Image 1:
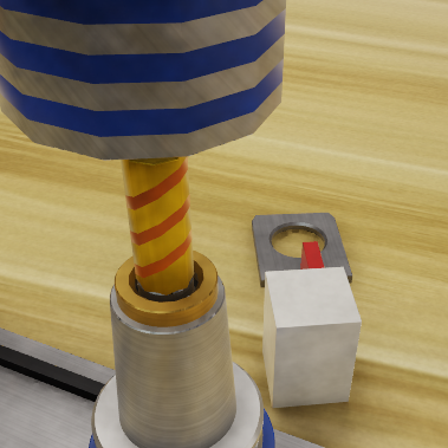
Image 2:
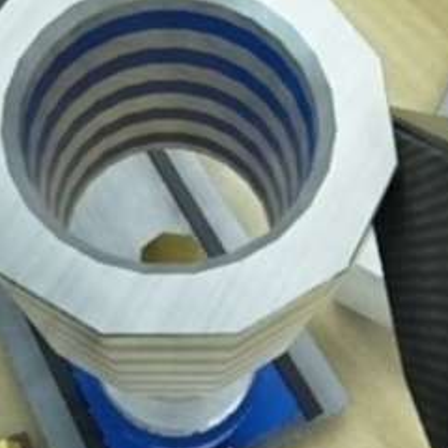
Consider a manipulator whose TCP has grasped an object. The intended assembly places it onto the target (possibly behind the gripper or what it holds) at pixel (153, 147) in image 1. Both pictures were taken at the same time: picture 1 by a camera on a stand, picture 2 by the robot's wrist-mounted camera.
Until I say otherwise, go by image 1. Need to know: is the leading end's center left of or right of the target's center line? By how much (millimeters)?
left, 1 mm

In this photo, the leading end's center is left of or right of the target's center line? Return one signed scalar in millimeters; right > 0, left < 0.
-1

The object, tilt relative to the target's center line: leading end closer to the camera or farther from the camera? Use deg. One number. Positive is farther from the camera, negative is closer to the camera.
-0.7

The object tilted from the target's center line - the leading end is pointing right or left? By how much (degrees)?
left, 0.2°
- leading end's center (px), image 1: (145, 92)
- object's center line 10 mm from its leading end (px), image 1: (139, 34)
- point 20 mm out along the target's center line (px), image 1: (143, 40)
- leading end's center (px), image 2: (168, 243)
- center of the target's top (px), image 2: (172, 264)
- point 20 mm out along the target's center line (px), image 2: (171, 227)
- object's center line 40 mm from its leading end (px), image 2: (167, 129)
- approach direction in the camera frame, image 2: [0.04, 0.42, 0.91]
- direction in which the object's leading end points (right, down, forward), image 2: [0.03, 0.43, 0.90]
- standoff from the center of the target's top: 11 mm
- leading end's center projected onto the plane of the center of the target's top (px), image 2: (169, 262)
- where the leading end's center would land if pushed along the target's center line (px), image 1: (150, 147)
